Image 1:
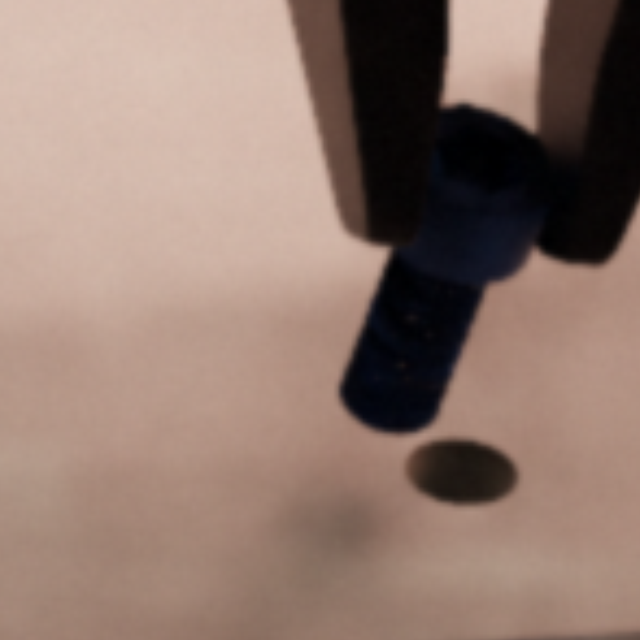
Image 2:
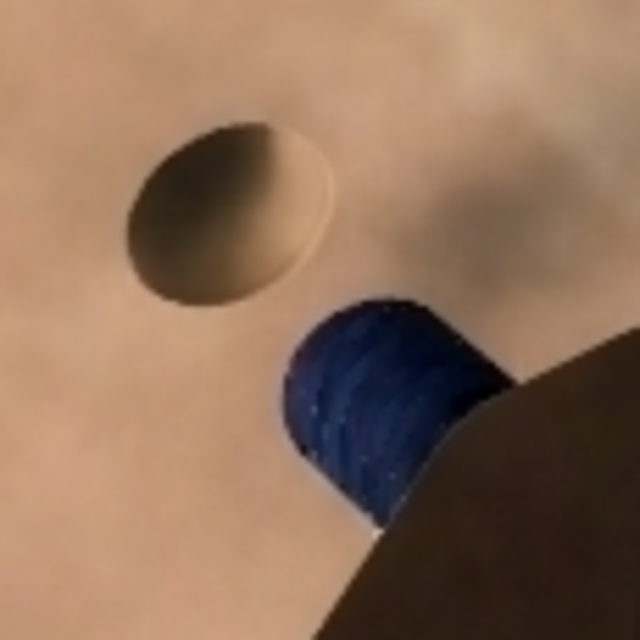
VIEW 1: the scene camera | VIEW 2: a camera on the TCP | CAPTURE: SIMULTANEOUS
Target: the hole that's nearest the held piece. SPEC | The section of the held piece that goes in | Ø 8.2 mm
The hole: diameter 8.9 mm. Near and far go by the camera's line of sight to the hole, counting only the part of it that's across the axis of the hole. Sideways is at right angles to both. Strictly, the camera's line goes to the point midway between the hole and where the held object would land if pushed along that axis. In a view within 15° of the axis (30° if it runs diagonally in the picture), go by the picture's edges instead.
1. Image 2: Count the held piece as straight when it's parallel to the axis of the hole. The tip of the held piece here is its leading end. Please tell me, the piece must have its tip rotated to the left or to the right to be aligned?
To the right.

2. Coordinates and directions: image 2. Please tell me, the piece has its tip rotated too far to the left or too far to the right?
Too far to the left.

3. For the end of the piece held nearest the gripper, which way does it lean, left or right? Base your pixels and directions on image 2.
right

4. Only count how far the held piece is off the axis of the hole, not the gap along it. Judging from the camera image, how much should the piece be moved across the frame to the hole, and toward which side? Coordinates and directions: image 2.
1.0 mm toward the left

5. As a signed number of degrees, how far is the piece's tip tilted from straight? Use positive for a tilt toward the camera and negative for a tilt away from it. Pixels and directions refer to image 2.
-11°

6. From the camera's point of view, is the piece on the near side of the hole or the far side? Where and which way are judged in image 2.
The far side.

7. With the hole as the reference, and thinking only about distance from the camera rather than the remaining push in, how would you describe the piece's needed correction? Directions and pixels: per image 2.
Closer to the camera
